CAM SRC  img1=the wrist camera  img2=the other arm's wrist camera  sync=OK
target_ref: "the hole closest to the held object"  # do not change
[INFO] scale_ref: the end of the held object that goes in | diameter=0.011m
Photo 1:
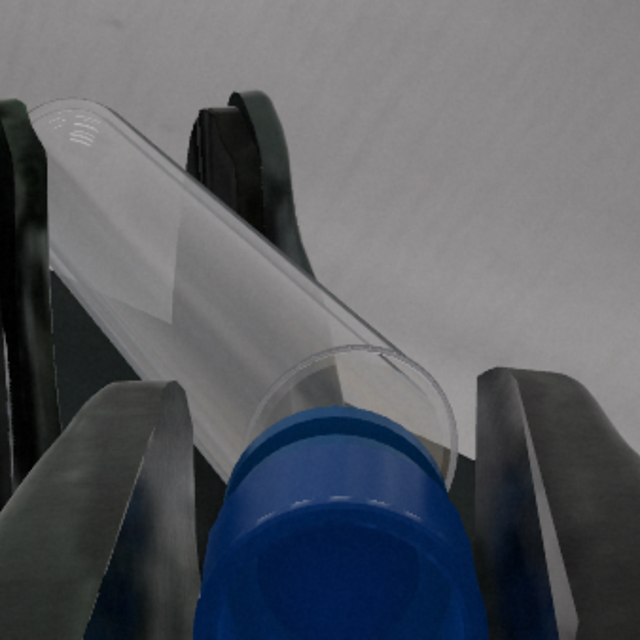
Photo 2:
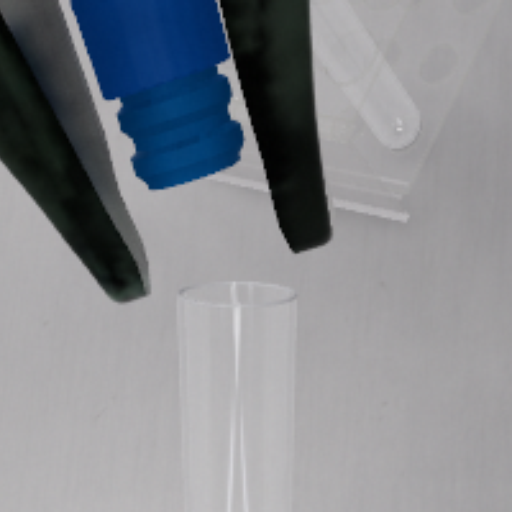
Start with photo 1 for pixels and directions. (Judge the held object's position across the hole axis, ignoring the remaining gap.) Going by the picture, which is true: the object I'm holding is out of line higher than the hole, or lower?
higher

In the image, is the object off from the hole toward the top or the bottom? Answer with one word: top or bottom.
top

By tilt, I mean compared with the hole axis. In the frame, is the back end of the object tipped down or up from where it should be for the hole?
down

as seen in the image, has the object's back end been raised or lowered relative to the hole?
it's been lowered.

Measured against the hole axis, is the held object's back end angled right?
no

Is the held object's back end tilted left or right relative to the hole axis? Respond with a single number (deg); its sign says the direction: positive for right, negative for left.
-16.4

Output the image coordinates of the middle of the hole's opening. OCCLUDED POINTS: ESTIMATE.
(350, 456)

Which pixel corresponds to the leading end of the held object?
(335, 502)

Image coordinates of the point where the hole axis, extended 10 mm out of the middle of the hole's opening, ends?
(410, 518)

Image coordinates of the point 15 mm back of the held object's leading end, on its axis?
(340, 628)

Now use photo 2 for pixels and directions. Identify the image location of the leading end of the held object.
(194, 174)

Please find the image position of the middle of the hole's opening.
(236, 292)

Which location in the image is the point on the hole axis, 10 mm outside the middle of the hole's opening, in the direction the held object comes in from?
(236, 182)

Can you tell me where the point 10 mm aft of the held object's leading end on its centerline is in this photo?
(161, 59)

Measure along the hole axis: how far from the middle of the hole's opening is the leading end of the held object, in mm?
11 mm

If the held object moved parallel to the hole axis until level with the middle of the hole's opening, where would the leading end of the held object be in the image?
(197, 289)

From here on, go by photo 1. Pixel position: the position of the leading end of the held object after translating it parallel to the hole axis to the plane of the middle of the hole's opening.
(276, 438)

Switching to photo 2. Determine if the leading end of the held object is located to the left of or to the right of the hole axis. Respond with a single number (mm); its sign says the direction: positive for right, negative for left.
-4
